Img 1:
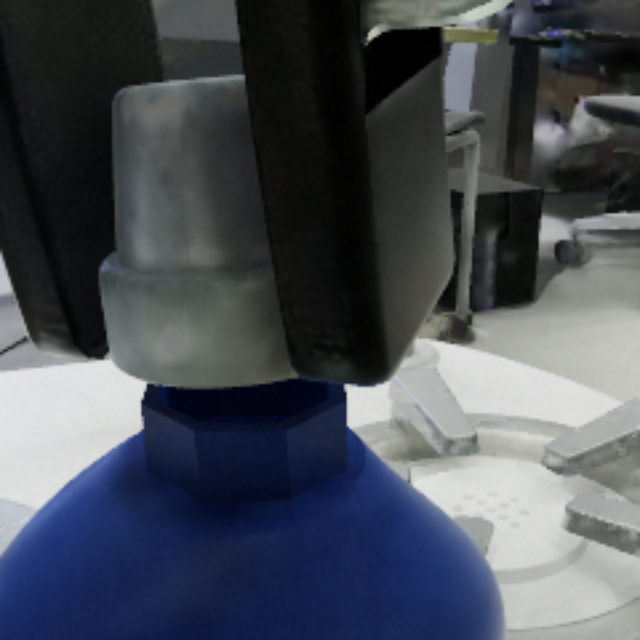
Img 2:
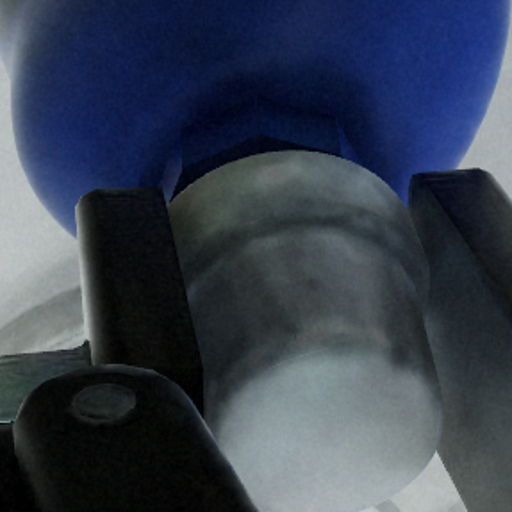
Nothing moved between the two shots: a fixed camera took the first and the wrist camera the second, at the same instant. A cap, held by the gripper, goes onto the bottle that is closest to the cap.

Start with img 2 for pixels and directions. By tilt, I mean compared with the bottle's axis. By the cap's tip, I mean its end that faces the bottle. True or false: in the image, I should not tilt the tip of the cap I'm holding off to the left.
True

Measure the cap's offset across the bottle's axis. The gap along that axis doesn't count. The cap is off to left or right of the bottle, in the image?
Right

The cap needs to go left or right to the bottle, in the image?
Left

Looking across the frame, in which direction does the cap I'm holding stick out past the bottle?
To the right.

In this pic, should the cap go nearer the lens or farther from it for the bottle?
Nearer

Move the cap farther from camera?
No

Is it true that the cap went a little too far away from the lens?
Yes
